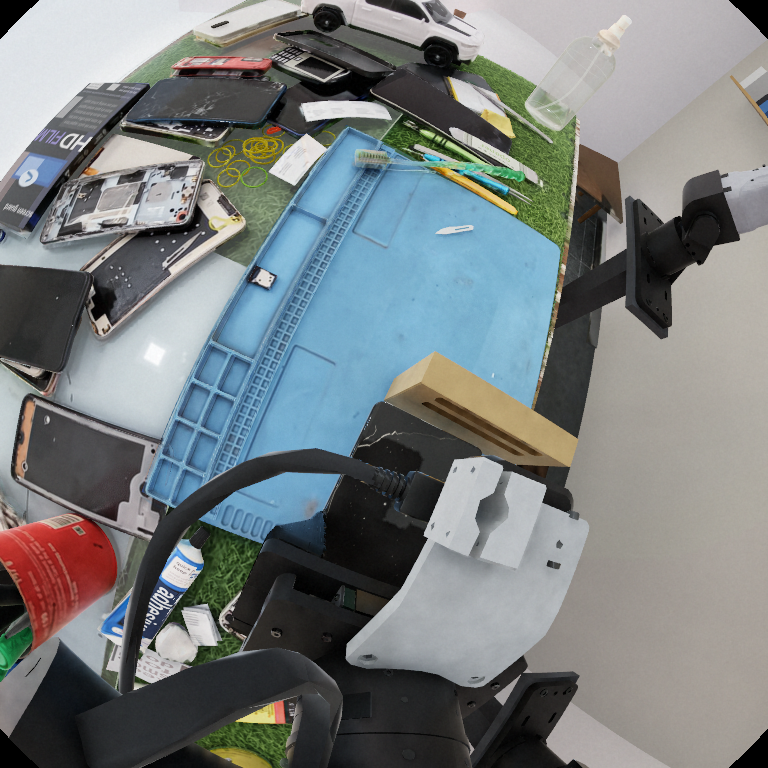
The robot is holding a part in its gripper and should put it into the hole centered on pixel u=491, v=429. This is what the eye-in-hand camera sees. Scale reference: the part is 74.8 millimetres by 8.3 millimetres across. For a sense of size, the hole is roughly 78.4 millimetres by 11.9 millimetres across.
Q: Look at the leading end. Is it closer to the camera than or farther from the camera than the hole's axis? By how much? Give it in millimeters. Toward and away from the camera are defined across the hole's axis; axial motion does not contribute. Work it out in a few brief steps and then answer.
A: Leading end at (432, 425), hole at (491, 429)
Gap along the axis ≈ 10.1 mm
Pushed straight in, it lands at (439, 410)
Its miss has a component of 2.9 px farther from the camera
Scale that way ≈ 0.44 px/mm
Offset = 2.9 / 0.44 = 6.6 mm
Final answer: Farther, 6.6 mm

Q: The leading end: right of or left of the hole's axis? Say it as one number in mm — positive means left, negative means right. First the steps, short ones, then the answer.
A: Leading end at (432, 425), hole at (491, 429)
Gap along the axis ≈ 10.1 mm
Pushed straight in, it lands at (439, 410)
Its miss has a component of 55.8 px left
Scale that way ≈ 1.67 px/mm
Offset = 55.8 / 1.67 = 33.4 mm
Final answer: 33.4

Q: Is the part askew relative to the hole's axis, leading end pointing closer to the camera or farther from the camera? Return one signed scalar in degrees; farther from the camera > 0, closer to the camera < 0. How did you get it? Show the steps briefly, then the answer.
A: If it were straight, the part would be seen about 78° from end-on
It's seen about 82° from end-on
Its rear end leans 82 - 78 = 4° farther from the camera, so its leading end points closer to the camera
Final answer: -4

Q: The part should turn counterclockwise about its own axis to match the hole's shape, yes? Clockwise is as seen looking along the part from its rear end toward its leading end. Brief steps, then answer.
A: Across its leading end, its midline runs from (380, 399) to (480, 448)
Matched to the hole, that would run from (381, 399) to (479, 448)
So it's rolled about 2° counterclockwise
Final answer: No

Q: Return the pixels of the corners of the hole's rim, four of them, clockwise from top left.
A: (432, 399), (440, 396), (544, 455), (533, 455)

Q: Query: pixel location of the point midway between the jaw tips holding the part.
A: (375, 544)

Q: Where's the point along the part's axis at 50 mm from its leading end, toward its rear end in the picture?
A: (397, 501)

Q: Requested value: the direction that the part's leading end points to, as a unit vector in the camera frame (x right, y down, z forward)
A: [0.43, -0.89, 0.18]

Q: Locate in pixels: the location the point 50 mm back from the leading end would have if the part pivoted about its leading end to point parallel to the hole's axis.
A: (397, 501)
